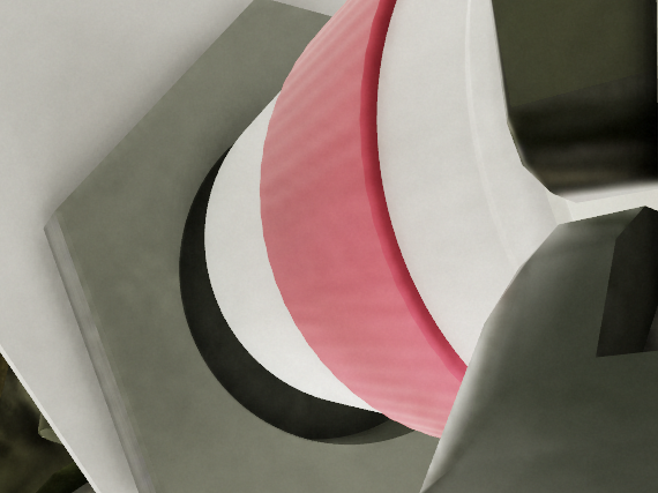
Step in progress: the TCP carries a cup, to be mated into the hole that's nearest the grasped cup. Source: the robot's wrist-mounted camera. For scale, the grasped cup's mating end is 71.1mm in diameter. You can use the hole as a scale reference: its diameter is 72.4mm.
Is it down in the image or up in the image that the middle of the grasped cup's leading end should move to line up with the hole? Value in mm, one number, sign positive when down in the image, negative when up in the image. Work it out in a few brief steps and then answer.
Leading end at [365, 241], hole at [355, 270]
Gap along the axis ≈ 2.9 mm
Pushed straight in, it lands at [361, 242]
Its miss has a component of 24.0 px up in the image
Scale that way ≈ 4.75 px/mm
Offset = 24.0 / 4.75 = 5.1 mm
=> 5.1
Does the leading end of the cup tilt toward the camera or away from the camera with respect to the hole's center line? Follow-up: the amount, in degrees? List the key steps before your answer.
Leading end at [365, 241]
50 mm back along its center line: [461, 211]
If it were straight, that would be at [449, 214]
The difference has a component of 12.4 px away from the camera
At about 5.31 px/mm, that's 12.4 / 5.31 = 2.3 mm
Its tail end leans asin(2.3 / 50) = 3° that way, so its leading end points toward the camera
=> toward, 3 deg
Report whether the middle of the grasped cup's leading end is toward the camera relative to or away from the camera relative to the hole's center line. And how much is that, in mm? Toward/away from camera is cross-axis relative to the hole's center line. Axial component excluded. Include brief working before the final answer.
Leading end at [365, 241], hole at [355, 270]
Gap along the axis ≈ 2.9 mm
Pushed straight in, it lands at [361, 242]
Its miss has a component of 14.0 px away from the camera
Scale that way ≈ 4.57 px/mm
Offset = 14.0 / 4.57 = 3.1 mm
=> away, 3.1 mm
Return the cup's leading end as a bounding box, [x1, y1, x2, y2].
[203, 83, 510, 404]
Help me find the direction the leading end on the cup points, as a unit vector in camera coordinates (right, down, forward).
[-0.44, 0.12, 0.89]
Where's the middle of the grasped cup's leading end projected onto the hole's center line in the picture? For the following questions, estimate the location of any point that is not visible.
[358, 268]
